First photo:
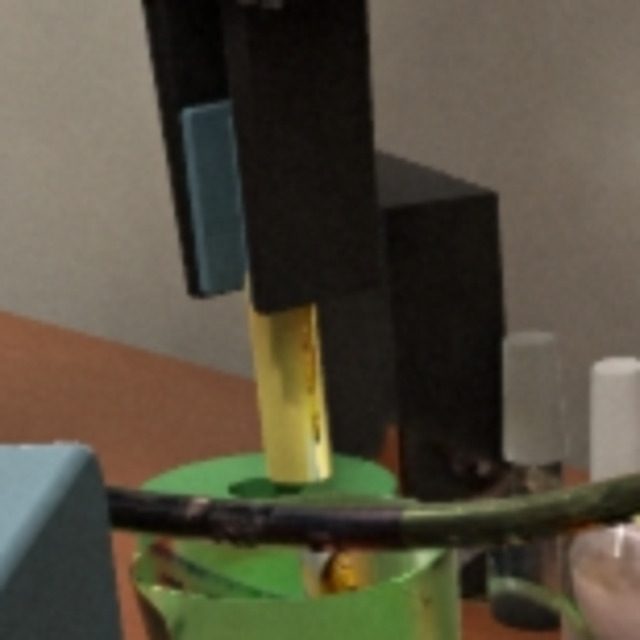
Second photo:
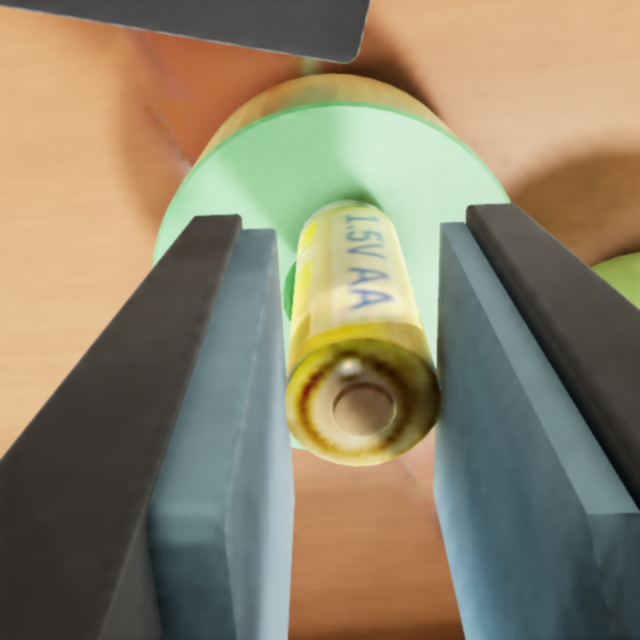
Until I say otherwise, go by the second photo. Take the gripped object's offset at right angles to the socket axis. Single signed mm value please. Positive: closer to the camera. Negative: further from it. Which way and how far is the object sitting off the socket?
7.9
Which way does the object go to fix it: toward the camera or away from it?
Away from the camera, 7.9 mm.
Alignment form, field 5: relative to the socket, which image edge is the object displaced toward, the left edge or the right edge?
Right edge
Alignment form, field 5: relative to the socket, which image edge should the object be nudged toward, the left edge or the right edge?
Left edge
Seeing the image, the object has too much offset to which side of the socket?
The right
